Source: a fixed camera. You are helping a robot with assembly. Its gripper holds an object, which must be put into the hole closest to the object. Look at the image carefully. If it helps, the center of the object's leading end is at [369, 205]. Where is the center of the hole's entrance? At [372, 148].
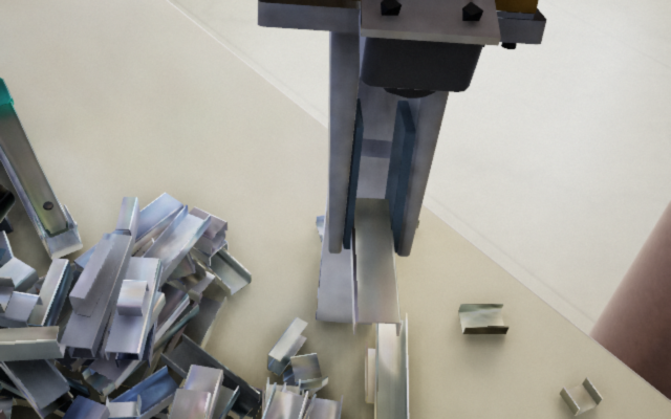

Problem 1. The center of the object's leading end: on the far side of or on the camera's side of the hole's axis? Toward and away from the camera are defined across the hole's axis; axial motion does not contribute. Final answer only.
far side

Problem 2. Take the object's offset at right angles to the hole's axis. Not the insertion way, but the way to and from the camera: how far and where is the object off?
4 mm too far from the camera

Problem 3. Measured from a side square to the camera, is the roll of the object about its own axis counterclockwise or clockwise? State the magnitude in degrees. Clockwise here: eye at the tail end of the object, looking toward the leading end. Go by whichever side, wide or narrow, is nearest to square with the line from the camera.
8° clockwise

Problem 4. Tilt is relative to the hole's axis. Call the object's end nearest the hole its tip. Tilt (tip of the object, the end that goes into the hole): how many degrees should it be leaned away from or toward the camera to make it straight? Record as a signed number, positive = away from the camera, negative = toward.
-3°

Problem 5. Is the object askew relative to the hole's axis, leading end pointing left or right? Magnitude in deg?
4° left
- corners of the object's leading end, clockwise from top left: [350, 197], [390, 199], [388, 212], [349, 211]
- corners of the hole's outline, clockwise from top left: [352, 137], [395, 141], [392, 158], [350, 155]
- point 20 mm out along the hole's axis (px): [371, 190]
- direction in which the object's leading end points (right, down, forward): [-0.01, -0.70, 0.72]
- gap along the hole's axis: 23 mm
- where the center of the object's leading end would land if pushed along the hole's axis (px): [371, 156]
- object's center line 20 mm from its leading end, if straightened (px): [368, 253]
